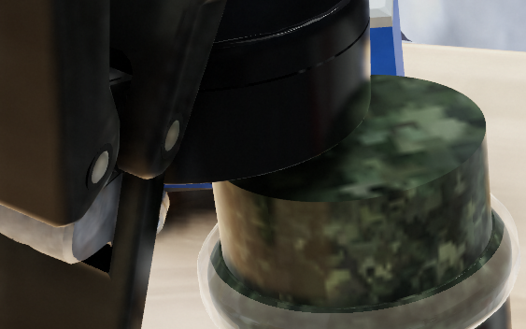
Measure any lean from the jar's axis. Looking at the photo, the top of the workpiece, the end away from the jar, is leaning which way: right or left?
right
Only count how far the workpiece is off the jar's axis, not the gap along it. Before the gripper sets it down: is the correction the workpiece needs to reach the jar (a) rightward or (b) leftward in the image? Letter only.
a
